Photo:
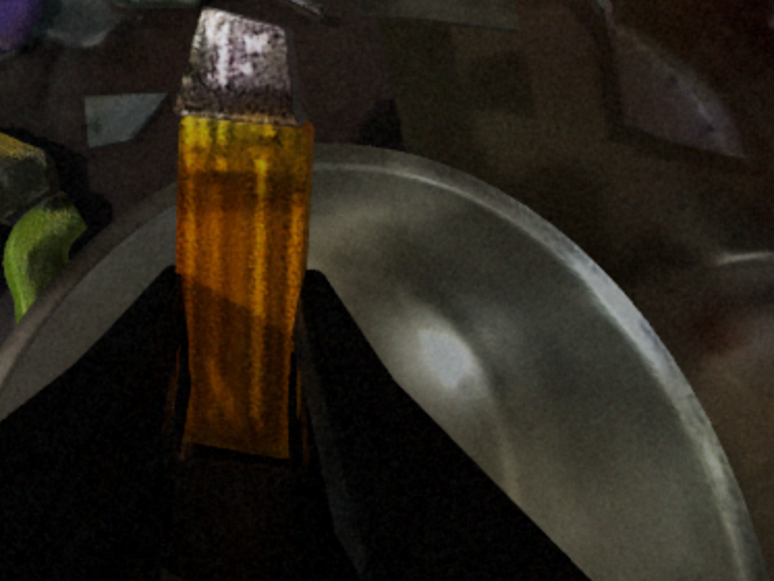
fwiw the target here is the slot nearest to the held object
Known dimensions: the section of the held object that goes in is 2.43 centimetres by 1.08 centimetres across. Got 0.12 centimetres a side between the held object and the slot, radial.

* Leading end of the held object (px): [234, 431]
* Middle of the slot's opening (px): [253, 438]
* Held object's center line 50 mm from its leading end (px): [252, 187]
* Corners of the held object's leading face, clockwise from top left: [190, 400], [293, 423], [285, 466], [171, 439]
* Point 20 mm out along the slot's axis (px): [260, 346]
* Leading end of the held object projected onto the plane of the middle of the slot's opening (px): [232, 453]
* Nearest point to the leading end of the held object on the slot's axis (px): [255, 416]

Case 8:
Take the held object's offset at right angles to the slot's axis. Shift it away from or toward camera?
Away

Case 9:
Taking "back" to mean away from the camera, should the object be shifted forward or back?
back

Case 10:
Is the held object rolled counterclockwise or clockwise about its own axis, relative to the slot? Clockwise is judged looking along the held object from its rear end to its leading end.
Clockwise

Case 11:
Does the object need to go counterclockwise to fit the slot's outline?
Yes

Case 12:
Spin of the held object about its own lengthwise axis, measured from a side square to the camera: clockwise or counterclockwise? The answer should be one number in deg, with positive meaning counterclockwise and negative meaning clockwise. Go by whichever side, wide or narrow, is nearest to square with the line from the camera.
-11

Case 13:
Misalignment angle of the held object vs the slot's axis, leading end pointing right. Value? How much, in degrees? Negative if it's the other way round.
0

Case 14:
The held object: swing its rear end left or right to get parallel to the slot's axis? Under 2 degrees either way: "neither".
neither

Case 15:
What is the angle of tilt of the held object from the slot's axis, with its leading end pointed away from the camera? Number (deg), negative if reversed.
3

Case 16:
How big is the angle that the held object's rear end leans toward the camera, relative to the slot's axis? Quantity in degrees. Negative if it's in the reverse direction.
3

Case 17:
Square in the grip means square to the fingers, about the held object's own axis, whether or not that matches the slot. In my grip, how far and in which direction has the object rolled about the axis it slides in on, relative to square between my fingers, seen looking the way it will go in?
11° clockwise
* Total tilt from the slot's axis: 3 degrees
